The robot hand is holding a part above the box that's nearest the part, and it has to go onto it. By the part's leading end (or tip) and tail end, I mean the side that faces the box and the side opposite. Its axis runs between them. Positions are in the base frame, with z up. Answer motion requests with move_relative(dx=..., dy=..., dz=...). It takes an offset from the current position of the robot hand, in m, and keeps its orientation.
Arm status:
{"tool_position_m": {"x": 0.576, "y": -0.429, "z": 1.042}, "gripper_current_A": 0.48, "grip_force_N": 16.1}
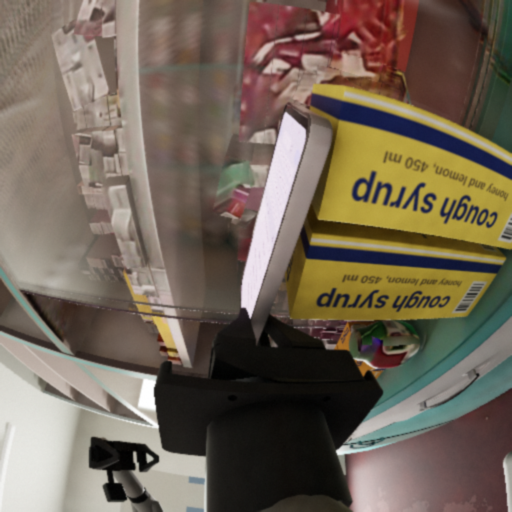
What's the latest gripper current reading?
0.48 A
